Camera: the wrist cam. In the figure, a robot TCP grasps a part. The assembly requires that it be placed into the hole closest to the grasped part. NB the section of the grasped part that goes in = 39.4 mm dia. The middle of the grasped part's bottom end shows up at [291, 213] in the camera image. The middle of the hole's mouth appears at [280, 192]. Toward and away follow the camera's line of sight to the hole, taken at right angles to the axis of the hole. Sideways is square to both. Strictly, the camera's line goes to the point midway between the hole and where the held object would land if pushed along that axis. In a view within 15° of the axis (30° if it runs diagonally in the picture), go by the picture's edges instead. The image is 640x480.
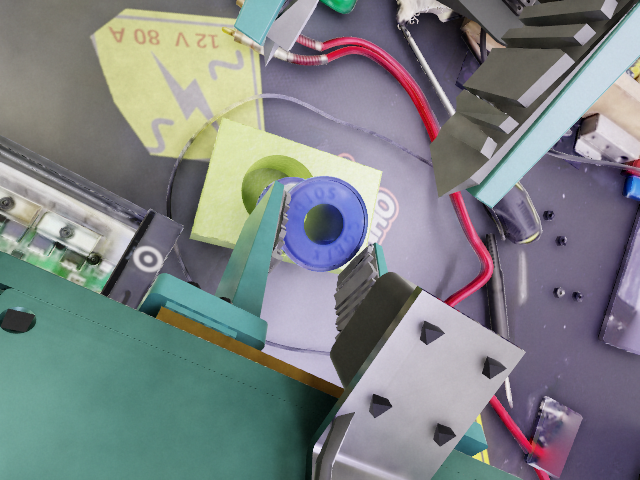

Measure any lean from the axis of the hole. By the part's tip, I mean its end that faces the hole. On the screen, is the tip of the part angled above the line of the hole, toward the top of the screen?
Yes
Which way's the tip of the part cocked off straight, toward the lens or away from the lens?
Away
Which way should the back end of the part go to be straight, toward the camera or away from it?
Away from the camera, by 7°.
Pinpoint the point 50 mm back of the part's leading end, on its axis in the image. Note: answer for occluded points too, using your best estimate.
[321, 224]
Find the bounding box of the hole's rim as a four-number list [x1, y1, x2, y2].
[241, 155, 317, 231]
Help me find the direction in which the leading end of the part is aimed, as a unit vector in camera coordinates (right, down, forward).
[-0.31, -0.15, 0.94]
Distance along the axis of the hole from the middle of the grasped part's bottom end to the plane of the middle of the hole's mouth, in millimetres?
9 mm
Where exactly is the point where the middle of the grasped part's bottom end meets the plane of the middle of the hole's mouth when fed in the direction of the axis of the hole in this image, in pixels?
[287, 215]
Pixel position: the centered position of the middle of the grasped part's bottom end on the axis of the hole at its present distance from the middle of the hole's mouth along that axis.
[284, 189]
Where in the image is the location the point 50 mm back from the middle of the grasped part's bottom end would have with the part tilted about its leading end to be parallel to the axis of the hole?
[323, 199]
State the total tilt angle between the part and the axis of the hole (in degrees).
12°
